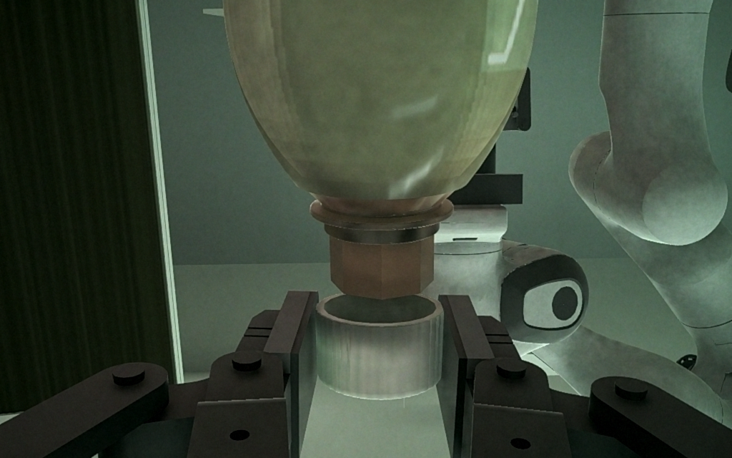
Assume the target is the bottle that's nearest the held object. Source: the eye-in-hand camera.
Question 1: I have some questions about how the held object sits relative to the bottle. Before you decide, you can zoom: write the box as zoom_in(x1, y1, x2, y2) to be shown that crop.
zoom_in(310, 220, 500, 410)
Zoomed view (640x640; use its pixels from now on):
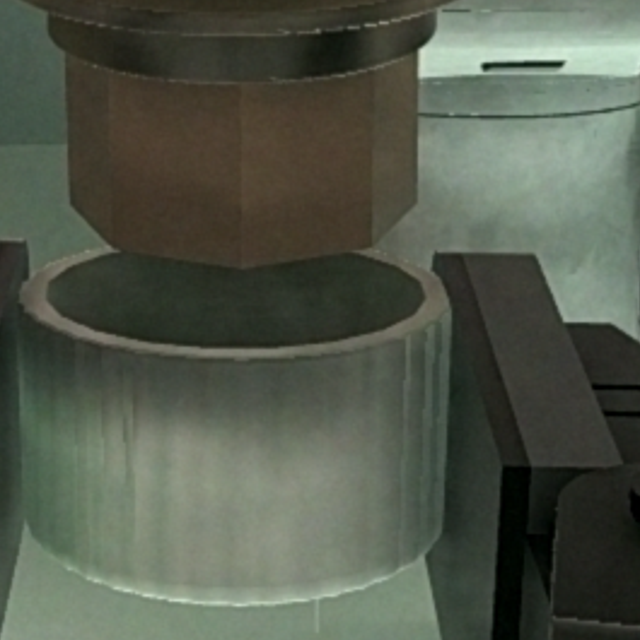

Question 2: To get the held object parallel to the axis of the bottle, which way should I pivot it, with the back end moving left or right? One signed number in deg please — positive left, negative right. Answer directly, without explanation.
-1

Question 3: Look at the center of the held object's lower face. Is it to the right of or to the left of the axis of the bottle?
left

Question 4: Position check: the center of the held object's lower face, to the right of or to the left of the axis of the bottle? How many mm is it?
0.6 mm left

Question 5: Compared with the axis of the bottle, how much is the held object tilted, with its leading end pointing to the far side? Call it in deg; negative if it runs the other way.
6

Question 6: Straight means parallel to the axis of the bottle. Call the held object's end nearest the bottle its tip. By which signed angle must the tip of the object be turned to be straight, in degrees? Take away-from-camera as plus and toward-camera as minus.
-6°

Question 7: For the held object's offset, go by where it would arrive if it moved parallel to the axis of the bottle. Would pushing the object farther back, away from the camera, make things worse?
No

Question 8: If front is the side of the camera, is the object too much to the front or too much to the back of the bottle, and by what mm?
Too much to the front, 6.7 mm.

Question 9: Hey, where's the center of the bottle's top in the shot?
(243, 203)

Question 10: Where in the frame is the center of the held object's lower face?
(235, 290)

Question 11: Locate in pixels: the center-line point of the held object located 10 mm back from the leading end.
(234, 434)

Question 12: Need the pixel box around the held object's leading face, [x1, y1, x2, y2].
[17, 233, 454, 358]

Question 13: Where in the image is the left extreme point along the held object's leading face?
(16, 288)

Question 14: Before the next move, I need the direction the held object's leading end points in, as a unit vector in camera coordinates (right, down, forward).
[0.00, -0.99, -0.17]

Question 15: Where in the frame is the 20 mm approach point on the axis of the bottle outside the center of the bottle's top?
(245, 469)

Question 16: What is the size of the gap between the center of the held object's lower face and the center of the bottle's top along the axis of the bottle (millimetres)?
3.5

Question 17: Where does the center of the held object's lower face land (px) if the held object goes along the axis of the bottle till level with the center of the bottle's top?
(234, 239)

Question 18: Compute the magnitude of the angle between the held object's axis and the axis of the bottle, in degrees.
6
